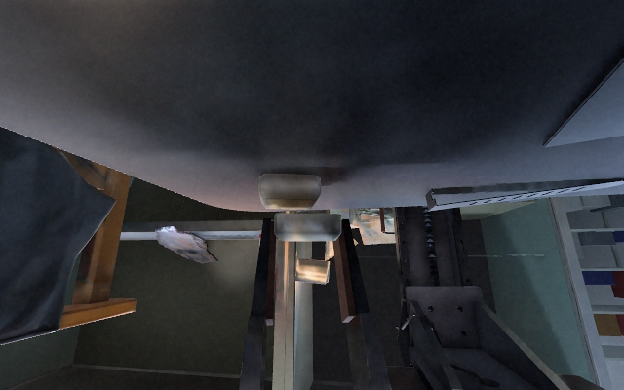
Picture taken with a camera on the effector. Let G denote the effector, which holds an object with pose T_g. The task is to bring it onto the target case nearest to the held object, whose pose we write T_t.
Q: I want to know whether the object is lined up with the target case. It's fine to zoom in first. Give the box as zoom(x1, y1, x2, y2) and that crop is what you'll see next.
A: zoom(200, 130, 400, 330)
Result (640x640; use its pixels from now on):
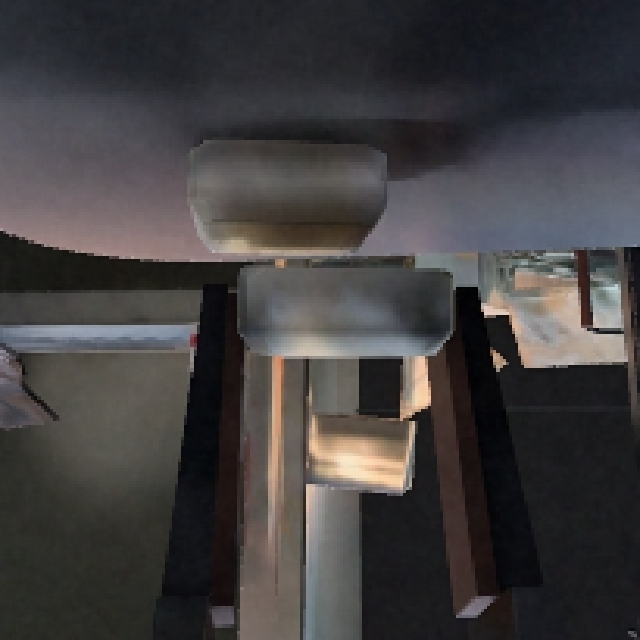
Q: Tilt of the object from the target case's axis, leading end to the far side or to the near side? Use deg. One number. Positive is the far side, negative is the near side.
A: -9
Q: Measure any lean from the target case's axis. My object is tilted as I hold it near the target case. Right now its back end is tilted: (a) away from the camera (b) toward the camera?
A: a
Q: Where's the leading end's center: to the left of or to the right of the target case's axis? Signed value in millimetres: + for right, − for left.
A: 10
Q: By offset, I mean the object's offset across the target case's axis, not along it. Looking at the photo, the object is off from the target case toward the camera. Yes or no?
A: Yes
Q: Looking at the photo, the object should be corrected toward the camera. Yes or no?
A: No
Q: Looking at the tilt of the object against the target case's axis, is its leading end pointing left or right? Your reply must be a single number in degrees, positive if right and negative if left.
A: 1
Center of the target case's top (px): [285, 240]
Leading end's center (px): [340, 269]
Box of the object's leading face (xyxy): [237, 266, 460, 272]
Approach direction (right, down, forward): [-0.01, -0.97, 0.25]
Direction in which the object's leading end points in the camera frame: [0.01, -1.00, 0.09]
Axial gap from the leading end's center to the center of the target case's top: 7 mm
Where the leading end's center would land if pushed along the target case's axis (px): [340, 230]
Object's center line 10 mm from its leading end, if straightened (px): [341, 328]
